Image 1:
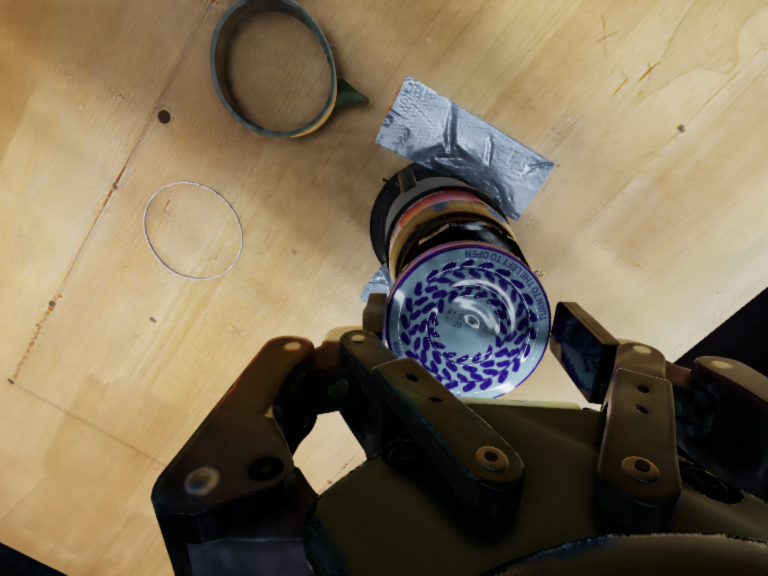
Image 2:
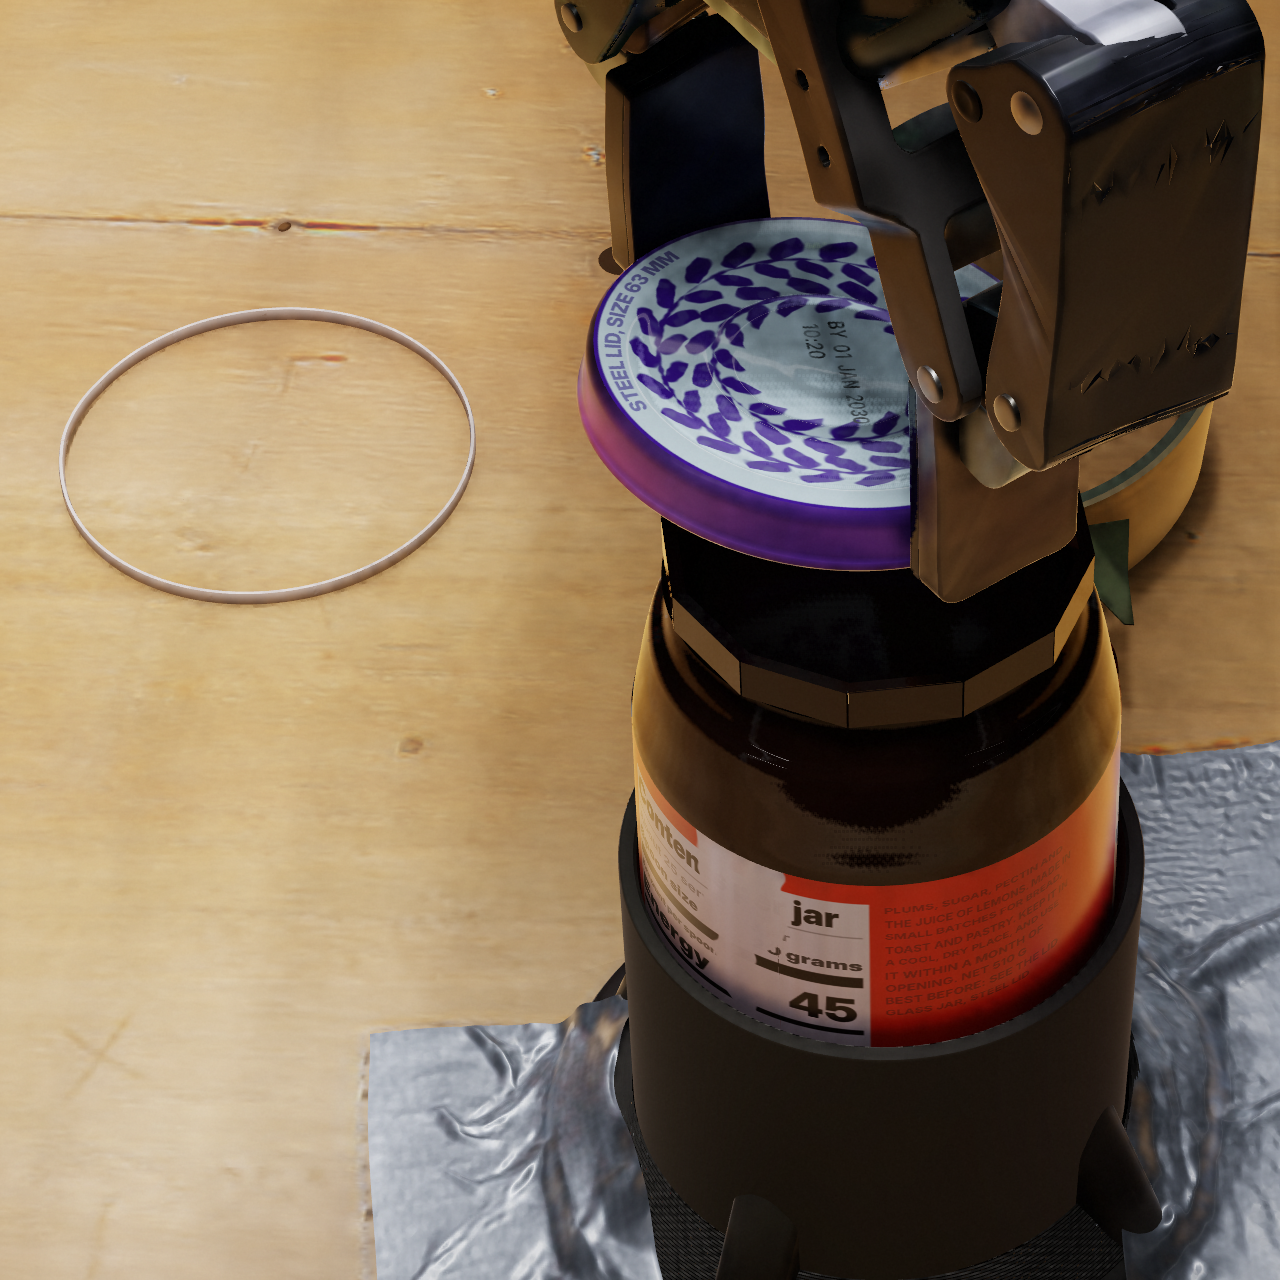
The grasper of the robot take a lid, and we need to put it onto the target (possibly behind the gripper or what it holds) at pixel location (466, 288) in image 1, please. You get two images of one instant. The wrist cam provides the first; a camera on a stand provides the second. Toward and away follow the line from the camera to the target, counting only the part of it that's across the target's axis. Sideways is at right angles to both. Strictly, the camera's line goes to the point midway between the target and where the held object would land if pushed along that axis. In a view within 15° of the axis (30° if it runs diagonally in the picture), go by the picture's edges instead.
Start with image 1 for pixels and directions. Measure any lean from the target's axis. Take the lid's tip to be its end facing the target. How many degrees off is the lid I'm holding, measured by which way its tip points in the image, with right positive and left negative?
-4°
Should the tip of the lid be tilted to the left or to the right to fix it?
The tip should be tilted to the right.
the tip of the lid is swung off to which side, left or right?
left
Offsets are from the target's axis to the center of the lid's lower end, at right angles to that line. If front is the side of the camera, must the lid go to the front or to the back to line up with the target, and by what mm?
To the front, 4 mm.
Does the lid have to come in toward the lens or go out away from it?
in
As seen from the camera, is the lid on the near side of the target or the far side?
far
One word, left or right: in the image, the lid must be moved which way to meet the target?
right
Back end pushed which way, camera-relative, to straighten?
Away from the camera.
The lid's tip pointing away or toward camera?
away
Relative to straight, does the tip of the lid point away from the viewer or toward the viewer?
away
